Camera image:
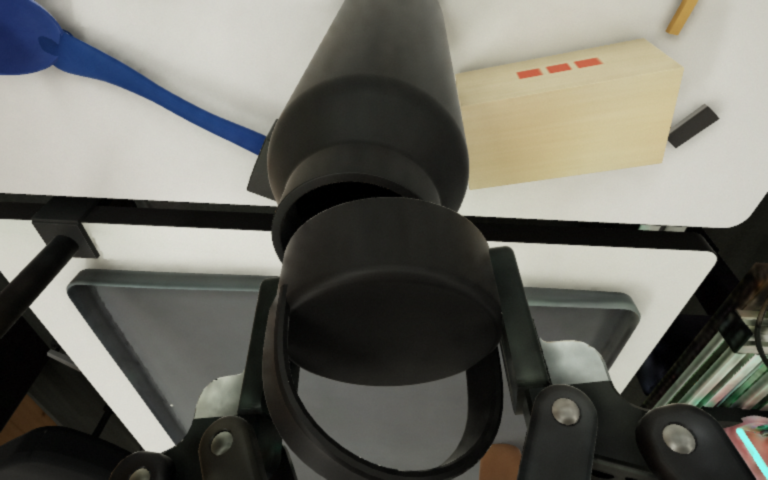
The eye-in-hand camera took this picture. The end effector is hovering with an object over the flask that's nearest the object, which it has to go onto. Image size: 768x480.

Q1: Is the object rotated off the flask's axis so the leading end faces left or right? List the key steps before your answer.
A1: Leading end at (387, 269)
50 mm back along its center line: (391, 453)
If it were straight, that would be at (376, 441)
The difference has a component of 17.9 px right
At about 4.7 px/mm, that's 17.9 / 4.7 = 3.8 mm
Its tail end leans asin(3.8 / 50) = 4° that way, so its leading end points left
So: Left
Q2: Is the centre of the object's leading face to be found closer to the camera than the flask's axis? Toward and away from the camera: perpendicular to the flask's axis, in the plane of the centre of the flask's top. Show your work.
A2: Leading end at (387, 269), flask at (356, 246)
Gap along the axis ≈ 6.9 mm
Pushed straight on, it lands at (388, 254)
Its miss has a component of 4.4 px farther from the camera
Scale that way ≈ 2.42 px/mm
Offset = 4.4 / 2.42 = 1.8 mm
So: No
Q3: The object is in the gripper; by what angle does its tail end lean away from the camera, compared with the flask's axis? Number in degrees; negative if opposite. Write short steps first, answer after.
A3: Leading end at (387, 269)
50 mm back along its center line: (391, 453)
If it were straight, that would be at (376, 441)
The difference has a component of 13.9 px farther from the camera
At about 2.08 px/mm, that's 13.9 / 2.08 = 6.7 mm
Its tail end leans asin(6.7 / 50) = 8° that way, so its leading end points closer to the camera
So: 8
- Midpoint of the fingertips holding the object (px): (388, 269)
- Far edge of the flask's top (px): (352, 302)
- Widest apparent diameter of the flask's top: 173 px
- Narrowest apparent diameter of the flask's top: 127 px
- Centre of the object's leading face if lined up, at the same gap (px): (354, 261)
